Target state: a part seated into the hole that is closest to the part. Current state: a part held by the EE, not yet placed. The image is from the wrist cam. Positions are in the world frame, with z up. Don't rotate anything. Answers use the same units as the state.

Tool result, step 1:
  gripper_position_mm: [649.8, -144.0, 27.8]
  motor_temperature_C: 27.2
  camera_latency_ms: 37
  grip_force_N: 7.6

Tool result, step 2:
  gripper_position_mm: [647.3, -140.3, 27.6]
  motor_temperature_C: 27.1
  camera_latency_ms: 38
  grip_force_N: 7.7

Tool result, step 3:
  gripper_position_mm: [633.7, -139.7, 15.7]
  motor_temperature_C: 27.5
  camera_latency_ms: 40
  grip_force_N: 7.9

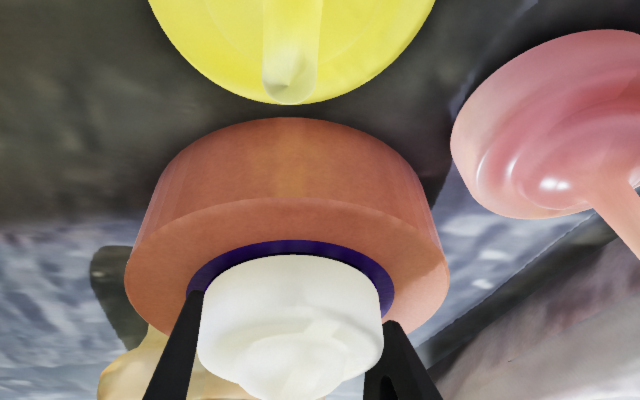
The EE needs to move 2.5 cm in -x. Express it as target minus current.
[-25.0, 0.0, 0.0]
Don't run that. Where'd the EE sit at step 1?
[649.8, -144.0, 27.8]
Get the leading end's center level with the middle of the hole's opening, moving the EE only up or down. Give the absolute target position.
[633.7, -139.7, 14.7]
